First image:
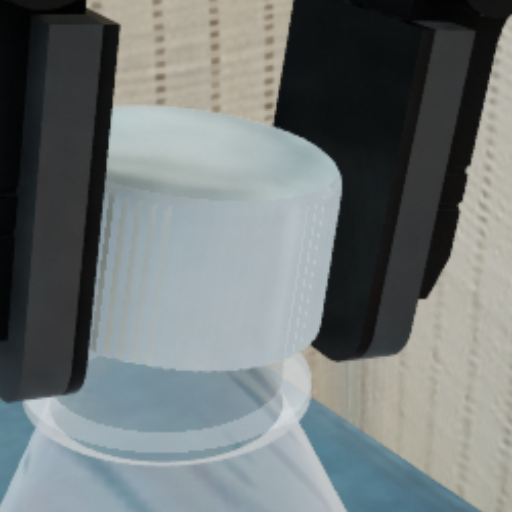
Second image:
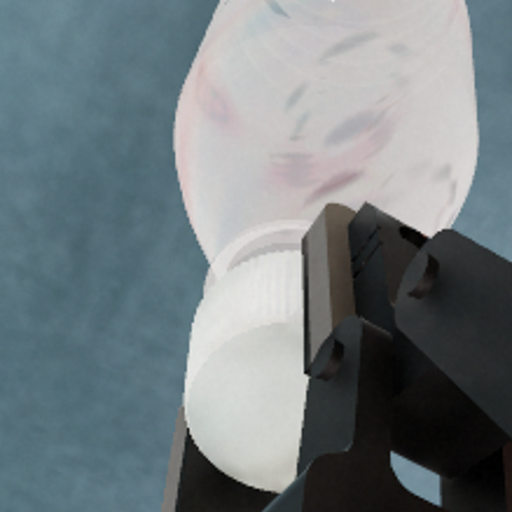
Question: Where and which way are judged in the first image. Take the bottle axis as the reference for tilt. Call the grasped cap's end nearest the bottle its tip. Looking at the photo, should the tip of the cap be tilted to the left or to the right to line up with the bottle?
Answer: To the right.
